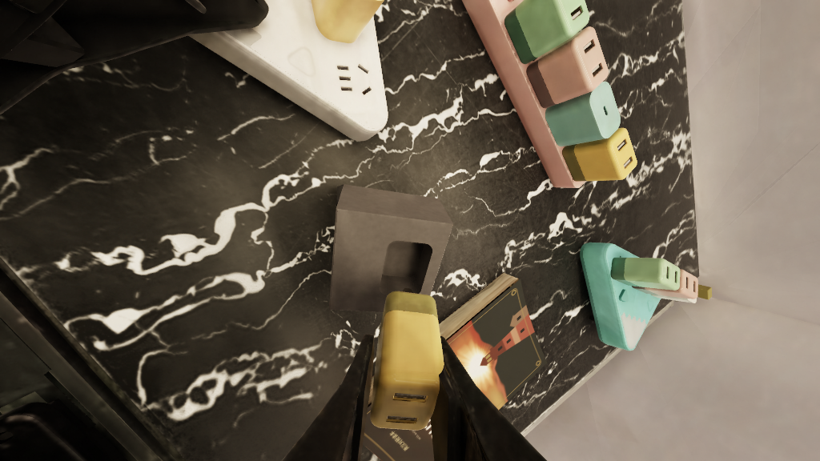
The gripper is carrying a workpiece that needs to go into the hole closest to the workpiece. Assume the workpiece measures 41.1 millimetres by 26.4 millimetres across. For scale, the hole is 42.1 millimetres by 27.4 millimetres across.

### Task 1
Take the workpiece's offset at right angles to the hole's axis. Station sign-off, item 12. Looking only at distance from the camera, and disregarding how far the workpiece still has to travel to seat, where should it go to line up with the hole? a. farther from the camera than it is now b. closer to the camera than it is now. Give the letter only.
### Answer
b

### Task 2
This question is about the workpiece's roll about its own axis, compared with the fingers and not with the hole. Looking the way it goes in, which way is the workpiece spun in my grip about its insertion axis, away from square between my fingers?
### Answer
Clockwise

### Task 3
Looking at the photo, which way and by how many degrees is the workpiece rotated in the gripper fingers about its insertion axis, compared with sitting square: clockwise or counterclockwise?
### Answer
clockwise, 6°

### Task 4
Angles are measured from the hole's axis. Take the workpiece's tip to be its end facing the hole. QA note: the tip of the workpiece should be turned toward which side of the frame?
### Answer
Left

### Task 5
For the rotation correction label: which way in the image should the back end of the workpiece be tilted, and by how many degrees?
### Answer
Right, 6°

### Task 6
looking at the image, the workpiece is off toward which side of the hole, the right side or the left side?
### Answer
the left side

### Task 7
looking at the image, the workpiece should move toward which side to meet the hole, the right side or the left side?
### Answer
the right side
